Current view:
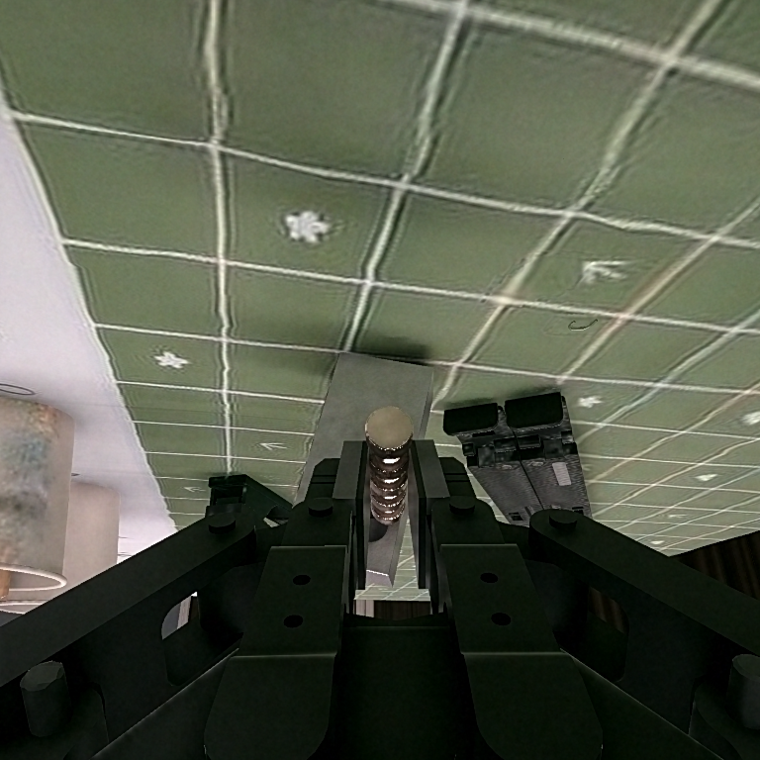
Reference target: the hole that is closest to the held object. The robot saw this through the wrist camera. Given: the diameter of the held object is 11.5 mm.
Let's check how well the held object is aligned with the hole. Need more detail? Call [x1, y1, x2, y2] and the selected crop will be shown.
[330, 470, 460, 600]
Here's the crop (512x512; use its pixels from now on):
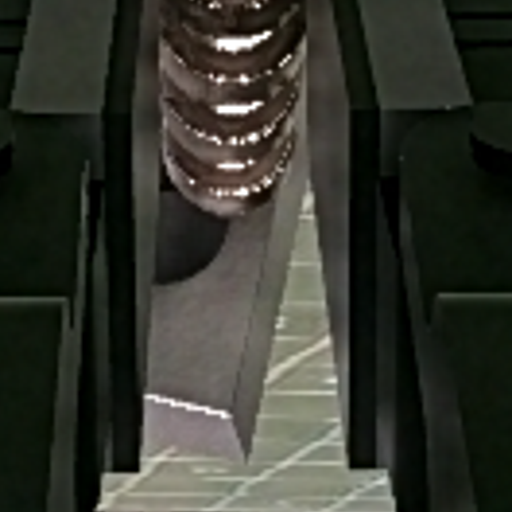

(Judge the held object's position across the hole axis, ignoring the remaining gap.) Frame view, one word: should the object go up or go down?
down

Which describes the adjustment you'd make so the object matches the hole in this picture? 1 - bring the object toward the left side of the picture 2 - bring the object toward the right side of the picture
1

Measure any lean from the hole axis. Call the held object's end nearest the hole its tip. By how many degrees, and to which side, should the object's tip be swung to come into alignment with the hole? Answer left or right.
4 degrees, right

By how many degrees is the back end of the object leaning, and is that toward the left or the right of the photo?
4°, toward the right.

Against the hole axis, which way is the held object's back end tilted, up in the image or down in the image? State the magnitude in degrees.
1° up

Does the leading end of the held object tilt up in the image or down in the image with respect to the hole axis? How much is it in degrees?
1° down

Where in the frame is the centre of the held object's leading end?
[228, 176]

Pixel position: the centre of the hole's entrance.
[162, 215]

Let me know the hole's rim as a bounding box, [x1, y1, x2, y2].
[95, 148, 229, 284]

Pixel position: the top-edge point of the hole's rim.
[162, 148]

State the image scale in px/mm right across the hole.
10.9

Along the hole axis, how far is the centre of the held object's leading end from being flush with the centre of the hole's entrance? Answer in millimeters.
Can't tell exactly when looking along the axis: probably 0 to 17 mm. A side view would help.

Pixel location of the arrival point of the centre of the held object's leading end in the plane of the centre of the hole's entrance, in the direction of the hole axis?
[229, 178]

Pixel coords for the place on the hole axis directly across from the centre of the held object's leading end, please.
[161, 213]

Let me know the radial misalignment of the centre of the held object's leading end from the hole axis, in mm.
7.0
